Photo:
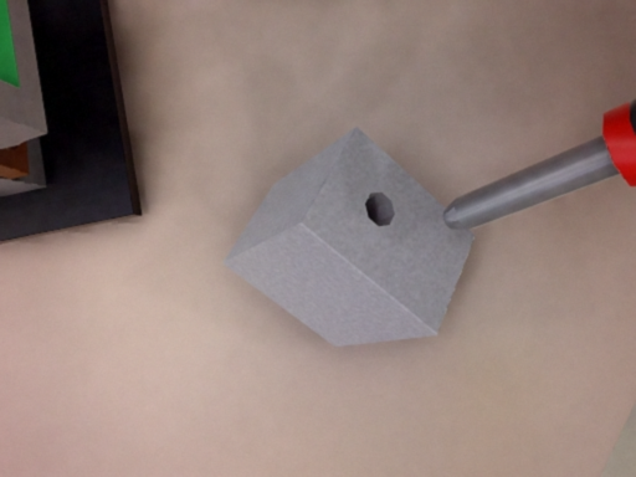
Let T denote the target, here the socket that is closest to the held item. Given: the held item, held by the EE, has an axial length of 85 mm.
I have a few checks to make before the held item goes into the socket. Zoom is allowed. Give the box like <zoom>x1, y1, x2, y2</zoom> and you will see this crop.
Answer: <zoom>310, 50, 620, 360</zoom>
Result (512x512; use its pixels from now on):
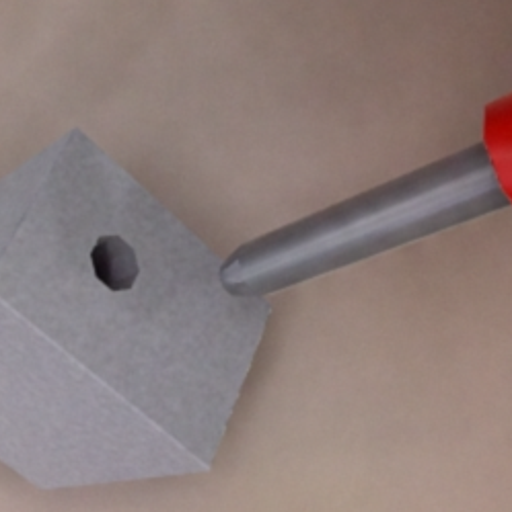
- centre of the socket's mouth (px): (115, 262)
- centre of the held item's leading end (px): (228, 280)
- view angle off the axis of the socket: 41 deg
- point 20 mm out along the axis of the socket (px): (198, 225)
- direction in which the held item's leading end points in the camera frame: [-0.64, 0.30, 0.71]
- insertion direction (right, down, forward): [-0.51, 0.23, 0.83]
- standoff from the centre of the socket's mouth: 18 mm
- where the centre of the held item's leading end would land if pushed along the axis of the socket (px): (150, 308)

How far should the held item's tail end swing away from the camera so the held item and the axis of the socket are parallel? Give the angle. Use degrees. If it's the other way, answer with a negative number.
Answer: -11

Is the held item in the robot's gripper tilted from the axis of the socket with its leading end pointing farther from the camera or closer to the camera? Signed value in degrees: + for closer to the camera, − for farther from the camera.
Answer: 11

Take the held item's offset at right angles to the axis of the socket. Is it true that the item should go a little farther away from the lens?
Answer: No

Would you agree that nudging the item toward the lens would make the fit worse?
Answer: No
